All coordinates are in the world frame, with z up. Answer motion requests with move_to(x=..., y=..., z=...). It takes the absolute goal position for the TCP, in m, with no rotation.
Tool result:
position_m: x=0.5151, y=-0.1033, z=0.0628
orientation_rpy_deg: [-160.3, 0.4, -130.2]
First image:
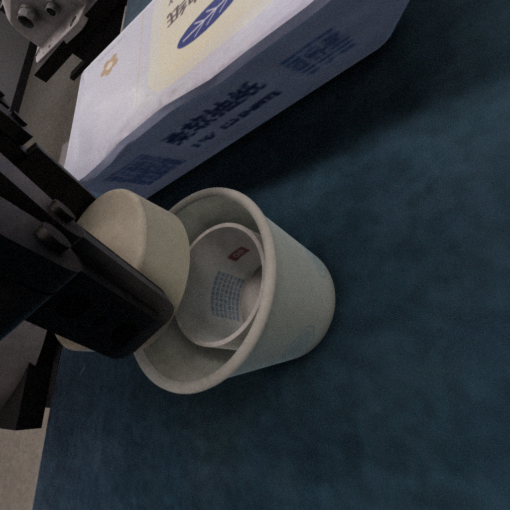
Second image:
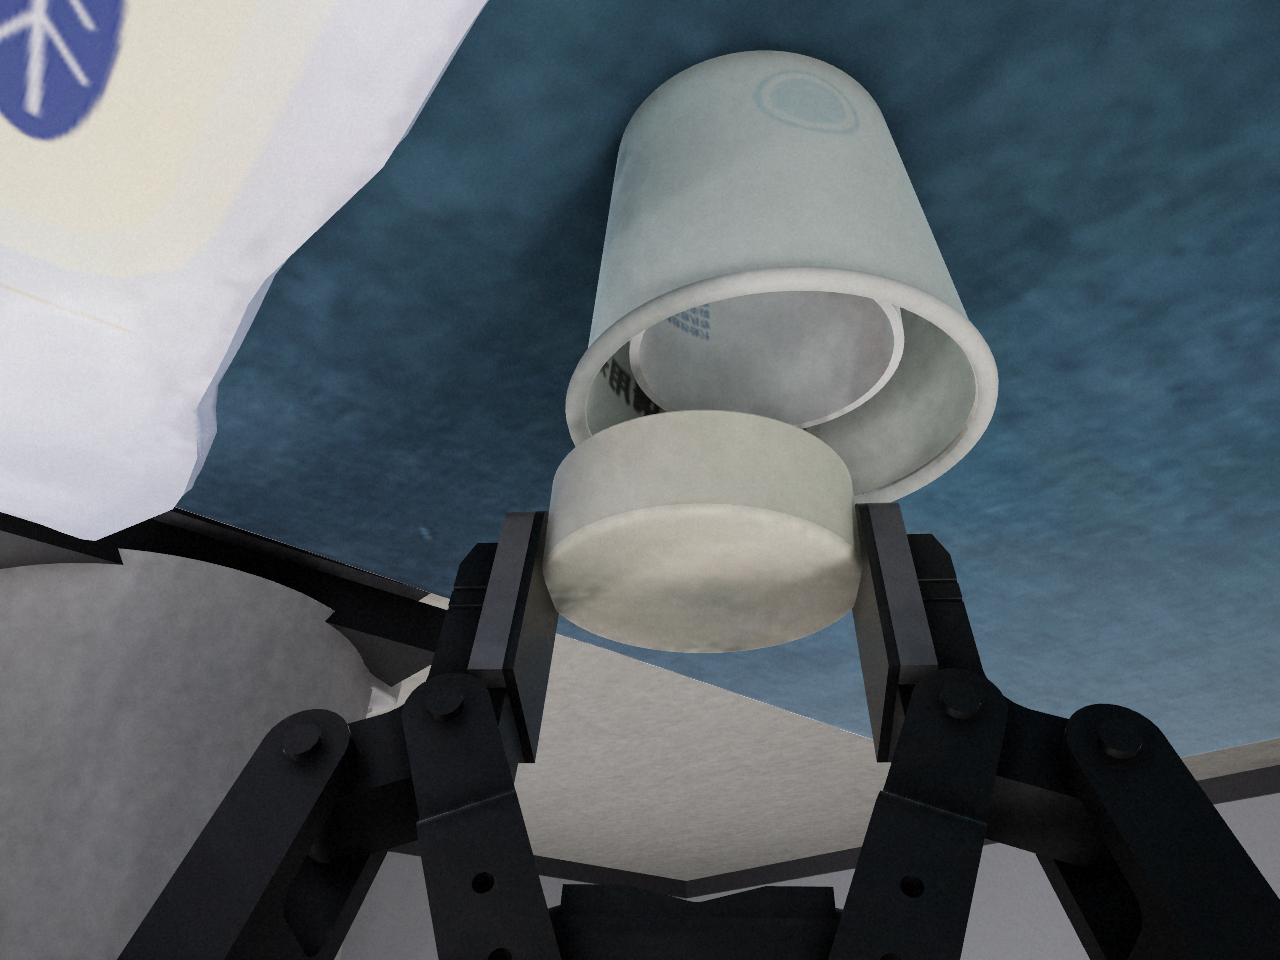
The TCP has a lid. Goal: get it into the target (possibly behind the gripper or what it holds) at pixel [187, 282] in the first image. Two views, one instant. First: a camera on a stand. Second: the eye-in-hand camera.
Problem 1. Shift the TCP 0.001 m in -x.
move_to(x=0.5141, y=-0.1033, z=0.0628)

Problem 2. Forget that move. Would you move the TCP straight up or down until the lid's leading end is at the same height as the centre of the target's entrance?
move_to(x=0.5151, y=-0.1033, z=0.0549)

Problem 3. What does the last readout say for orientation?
[-160.3, 0.4, -130.2]
